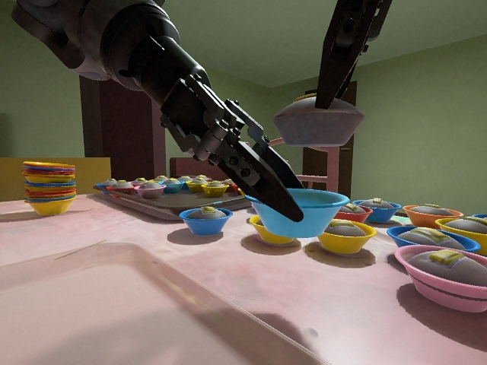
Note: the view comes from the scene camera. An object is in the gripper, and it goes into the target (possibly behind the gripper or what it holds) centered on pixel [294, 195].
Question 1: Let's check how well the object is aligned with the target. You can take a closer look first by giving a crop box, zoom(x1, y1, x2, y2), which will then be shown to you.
zoom(200, 50, 440, 290)
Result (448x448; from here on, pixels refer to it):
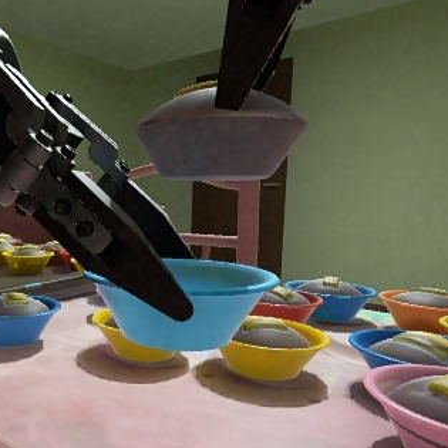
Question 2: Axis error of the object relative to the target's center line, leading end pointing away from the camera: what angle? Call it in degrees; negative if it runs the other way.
0
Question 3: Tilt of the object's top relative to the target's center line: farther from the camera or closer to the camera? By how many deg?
0 degrees
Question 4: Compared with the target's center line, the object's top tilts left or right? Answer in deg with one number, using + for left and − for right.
0
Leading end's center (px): (214, 178)
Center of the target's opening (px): (177, 271)
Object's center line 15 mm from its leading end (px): (215, 139)
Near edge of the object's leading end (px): (216, 175)
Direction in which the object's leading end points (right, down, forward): [-0.01, 0.99, 0.11]
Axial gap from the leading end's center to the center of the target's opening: 38 mm
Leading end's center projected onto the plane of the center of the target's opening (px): (210, 272)
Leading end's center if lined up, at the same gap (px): (180, 178)
